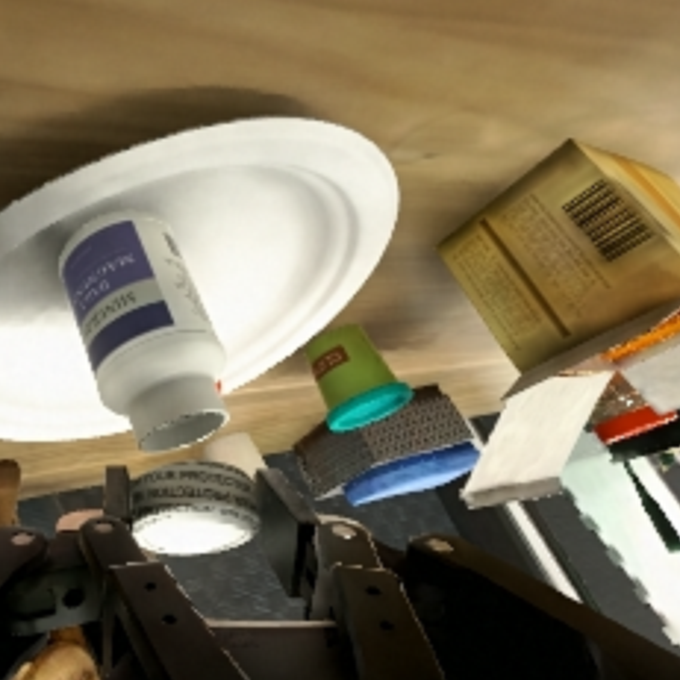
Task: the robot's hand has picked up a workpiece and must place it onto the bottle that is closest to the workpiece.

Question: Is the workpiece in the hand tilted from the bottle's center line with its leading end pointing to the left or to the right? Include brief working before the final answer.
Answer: Leading end at (188, 487)
10 mm back along its center line: (192, 517)
If it were straight, that would be at (199, 517)
The difference has a component of 6.8 px to the left
At about 3.27 px/mm, that's 6.8 / 3.27 = 2.1 mm
Its tail end leans asin(2.1 / 10) = 12° that way, so its leading end points to the right
Final answer: right
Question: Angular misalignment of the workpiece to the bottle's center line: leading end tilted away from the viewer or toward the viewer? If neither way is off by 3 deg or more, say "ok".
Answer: away
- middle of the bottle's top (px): (183, 433)
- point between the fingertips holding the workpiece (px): (188, 495)
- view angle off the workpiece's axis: 64 deg
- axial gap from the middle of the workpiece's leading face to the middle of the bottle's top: 18.7 mm
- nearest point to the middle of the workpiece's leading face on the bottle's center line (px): (203, 485)
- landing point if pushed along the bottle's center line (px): (169, 434)
